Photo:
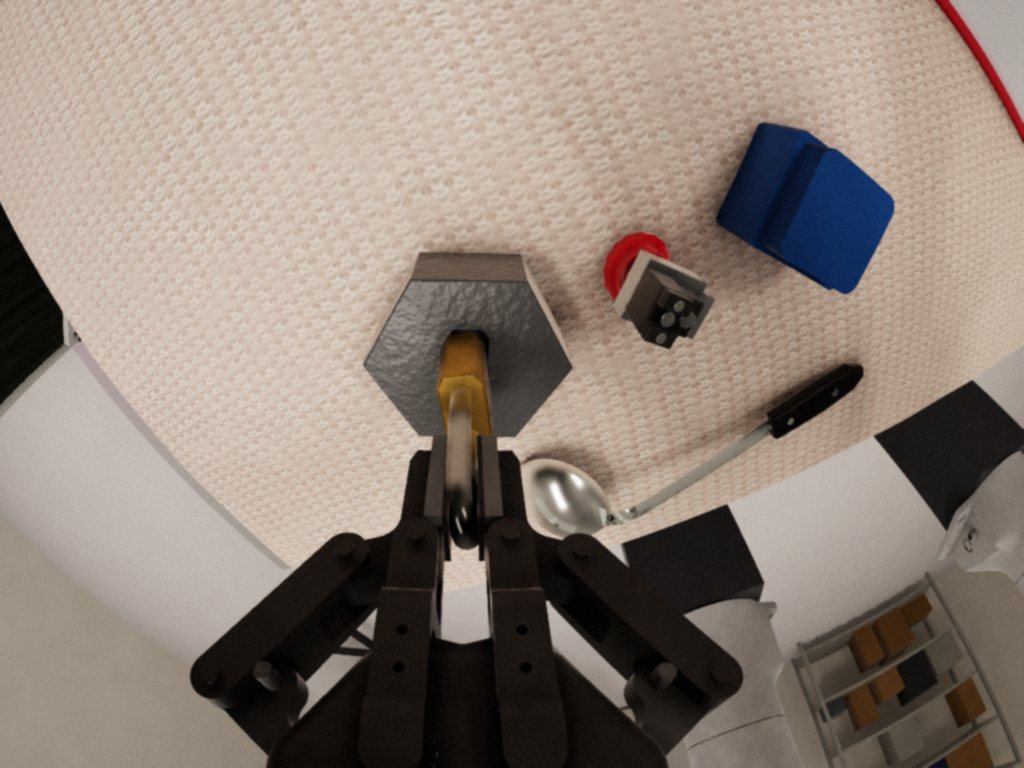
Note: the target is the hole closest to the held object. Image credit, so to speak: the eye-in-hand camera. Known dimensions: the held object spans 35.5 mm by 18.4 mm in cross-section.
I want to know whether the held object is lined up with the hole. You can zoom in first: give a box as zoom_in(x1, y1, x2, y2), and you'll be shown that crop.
zoom_in(280, 150, 630, 500)
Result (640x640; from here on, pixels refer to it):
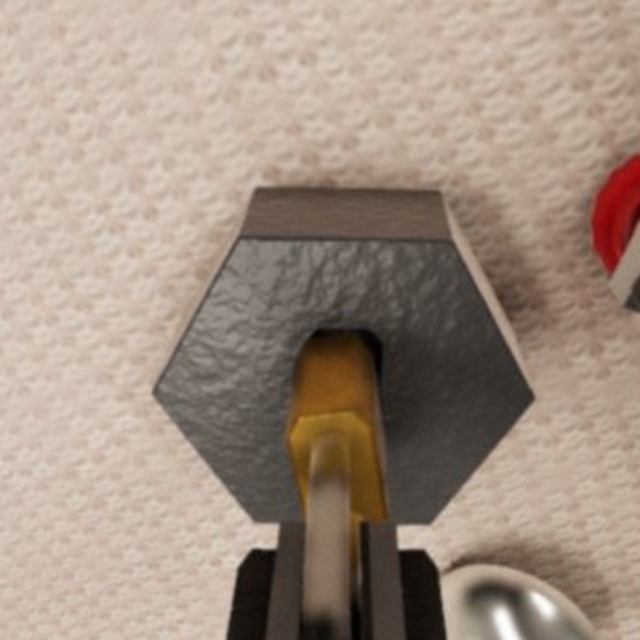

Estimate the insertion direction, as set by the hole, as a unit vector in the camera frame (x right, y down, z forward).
[-0.06, -0.56, 0.83]

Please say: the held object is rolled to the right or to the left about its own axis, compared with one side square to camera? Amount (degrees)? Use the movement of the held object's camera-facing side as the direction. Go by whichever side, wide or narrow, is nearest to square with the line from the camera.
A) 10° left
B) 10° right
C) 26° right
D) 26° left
A

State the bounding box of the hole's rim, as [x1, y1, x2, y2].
[300, 328, 386, 459]

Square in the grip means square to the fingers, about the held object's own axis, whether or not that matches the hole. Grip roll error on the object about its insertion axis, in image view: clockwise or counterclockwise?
counterclockwise

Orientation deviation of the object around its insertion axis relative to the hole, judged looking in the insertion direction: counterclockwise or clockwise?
counterclockwise

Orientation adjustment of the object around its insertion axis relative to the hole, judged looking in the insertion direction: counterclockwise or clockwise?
clockwise

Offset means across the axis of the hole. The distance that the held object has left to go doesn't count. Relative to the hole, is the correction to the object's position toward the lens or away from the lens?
Away from the lens

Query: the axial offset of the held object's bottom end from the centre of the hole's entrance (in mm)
3.7 mm

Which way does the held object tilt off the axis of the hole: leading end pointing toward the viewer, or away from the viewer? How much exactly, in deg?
Toward, 1°

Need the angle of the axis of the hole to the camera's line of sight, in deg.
32°

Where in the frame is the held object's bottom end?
(341,399)

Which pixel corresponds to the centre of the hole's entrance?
(343,397)

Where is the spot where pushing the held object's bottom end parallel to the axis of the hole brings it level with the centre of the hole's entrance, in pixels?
(341,391)

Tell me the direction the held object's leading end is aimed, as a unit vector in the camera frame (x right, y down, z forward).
[-0.07, -0.57, 0.82]
